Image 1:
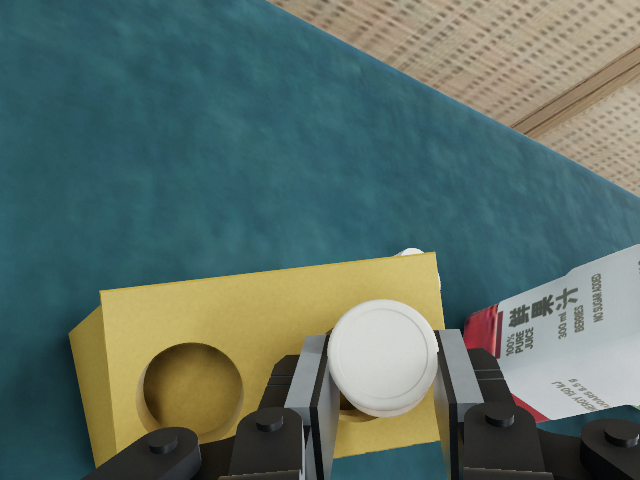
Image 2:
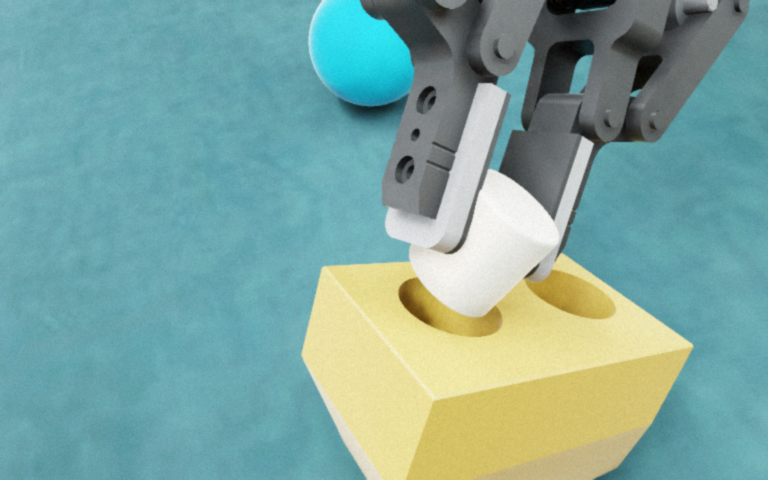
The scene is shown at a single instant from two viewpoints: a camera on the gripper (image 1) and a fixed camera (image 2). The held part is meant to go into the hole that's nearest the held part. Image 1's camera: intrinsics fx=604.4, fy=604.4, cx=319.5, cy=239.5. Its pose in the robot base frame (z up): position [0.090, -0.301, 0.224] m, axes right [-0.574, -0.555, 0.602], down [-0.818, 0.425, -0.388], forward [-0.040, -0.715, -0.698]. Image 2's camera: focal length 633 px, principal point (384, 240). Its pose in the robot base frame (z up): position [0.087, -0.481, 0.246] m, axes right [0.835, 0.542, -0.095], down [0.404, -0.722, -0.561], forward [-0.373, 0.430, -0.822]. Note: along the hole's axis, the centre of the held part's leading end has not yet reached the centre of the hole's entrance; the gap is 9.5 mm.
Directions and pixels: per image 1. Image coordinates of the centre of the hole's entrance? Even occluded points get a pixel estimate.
(358, 371)
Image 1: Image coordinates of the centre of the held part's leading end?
(383, 368)
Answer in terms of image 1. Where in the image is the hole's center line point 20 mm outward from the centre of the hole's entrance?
(376, 383)
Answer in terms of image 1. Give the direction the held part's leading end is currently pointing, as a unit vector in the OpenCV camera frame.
[0.11, 0.33, 0.94]
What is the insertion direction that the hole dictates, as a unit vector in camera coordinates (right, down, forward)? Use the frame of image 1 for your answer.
[-0.16, 0.06, 0.99]
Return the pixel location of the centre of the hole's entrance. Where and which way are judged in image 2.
(450, 304)
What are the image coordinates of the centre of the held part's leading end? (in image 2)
(449, 277)
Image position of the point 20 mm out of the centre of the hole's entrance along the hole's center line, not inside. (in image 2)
(473, 237)
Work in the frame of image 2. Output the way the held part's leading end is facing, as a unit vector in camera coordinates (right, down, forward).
[-0.56, 0.68, 0.47]
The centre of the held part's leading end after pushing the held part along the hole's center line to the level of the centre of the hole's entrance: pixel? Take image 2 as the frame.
(438, 309)
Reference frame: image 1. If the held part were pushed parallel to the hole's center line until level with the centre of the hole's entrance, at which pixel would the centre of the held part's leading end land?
(374, 363)
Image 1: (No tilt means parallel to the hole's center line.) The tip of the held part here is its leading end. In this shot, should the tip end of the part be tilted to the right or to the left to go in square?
It should be tilted to the left.
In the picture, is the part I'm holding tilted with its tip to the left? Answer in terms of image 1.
No
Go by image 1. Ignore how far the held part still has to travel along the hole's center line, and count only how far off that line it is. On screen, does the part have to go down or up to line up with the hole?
Down
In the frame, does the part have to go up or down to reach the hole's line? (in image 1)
It has to go down in the frame.
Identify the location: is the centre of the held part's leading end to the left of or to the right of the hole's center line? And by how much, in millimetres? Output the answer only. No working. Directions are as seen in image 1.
right, 4.7 mm
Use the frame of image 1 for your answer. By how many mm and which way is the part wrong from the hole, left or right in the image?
4.7 mm right
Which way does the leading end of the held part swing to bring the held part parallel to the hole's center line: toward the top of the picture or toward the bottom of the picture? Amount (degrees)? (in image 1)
up, 16°
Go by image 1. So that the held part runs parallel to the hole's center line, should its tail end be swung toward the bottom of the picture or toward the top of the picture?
down
